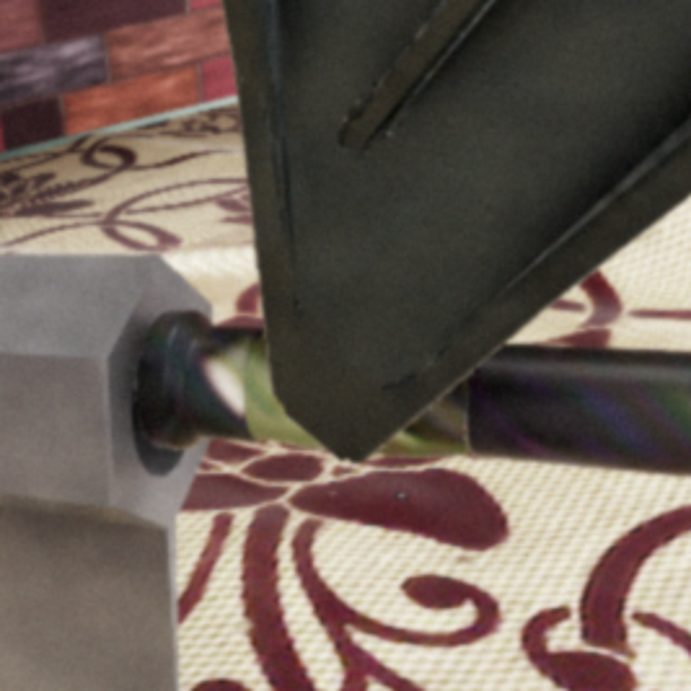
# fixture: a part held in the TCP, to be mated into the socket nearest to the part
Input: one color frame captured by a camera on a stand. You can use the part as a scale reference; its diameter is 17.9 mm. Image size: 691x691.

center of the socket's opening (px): (166, 398)
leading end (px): (163, 378)
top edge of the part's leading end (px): (169, 310)
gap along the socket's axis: 2 mm
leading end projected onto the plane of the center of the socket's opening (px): (147, 377)
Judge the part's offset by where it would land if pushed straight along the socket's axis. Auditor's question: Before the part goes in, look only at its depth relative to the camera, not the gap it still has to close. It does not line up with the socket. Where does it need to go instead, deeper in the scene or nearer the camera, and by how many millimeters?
Deeper in the scene, 7 mm
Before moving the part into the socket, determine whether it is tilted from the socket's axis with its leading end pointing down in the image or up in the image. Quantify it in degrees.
0°
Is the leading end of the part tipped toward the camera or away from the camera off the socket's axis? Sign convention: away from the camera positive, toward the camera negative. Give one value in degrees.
0
